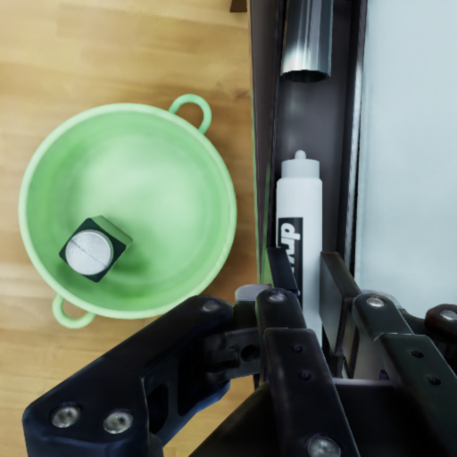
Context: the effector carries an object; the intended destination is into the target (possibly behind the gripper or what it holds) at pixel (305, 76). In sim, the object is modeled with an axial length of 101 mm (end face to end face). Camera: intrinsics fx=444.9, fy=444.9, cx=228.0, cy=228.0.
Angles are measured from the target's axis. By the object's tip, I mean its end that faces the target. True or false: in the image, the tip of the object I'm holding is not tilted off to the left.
False

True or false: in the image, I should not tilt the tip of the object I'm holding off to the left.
True

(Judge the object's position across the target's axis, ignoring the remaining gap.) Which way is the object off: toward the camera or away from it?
Away from the camera, 3 mm.

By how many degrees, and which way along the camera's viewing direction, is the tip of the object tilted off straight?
7° away from the camera
